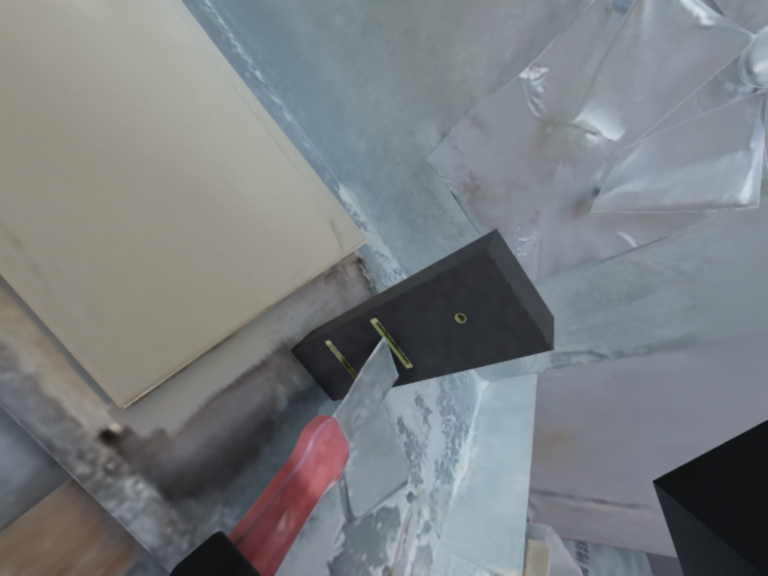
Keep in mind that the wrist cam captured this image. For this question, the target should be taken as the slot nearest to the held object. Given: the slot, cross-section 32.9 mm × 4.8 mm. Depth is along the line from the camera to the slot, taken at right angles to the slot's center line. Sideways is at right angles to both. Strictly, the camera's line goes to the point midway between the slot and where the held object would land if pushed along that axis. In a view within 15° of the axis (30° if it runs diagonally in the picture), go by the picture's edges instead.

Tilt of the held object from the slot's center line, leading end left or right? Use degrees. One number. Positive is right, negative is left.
1
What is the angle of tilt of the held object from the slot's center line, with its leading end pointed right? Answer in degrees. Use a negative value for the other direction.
1
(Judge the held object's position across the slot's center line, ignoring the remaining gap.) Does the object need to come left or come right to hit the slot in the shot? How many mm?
Left, 4.0 mm
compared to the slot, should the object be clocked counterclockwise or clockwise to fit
counterclockwise
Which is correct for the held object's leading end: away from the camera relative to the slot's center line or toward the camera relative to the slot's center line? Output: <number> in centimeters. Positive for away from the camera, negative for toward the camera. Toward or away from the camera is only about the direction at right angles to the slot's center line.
0.29
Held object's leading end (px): (391,356)
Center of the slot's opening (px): (391,343)
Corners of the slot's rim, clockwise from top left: (372,324), (378,321), (410,363), (404,365)
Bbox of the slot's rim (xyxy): [372, 321, 410, 365]
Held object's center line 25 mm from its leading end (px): (370,386)
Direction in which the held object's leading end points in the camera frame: [0.46, -0.47, 0.75]
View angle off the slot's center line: 48°
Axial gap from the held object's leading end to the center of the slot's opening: 0.55 cm
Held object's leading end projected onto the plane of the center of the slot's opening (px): (395,350)
